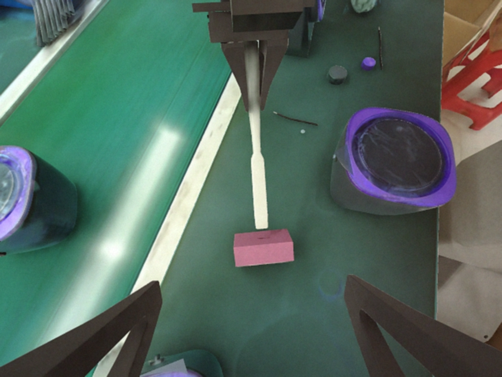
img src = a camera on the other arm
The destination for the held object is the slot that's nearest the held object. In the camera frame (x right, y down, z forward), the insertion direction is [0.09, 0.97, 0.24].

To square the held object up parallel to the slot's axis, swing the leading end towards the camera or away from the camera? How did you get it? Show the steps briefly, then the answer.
If it were straight, the held object would be seen about 66° from end-on
It's seen about 68° from end-on
Its back end leans 68 - 66 = 2° away from the camera, so its leading end points towards the camera
Answer: Away
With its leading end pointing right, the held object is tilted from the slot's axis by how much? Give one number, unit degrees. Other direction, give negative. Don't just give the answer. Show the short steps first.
Leading end at (261, 228)
50 mm back along its center line: (259, 193)
If it were straight, that would be at (258, 193)
The difference has a component of 0.7 px right
At about 0.76 px/mm, that's 0.7 / 0.76 = 0.9 mm
Its back end leans asin(0.9 / 50) = 1° that way, so its leading end points left
Answer: -1
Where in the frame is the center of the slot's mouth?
(263, 238)
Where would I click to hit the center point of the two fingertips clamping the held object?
(254, 109)
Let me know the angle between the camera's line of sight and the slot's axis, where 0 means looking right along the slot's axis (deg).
63°
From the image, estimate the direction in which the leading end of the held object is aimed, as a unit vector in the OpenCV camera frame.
[0.08, 0.98, 0.20]
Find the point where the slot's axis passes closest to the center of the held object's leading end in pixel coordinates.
(262, 229)
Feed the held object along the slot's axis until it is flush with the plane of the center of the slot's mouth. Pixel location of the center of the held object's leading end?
(262, 237)
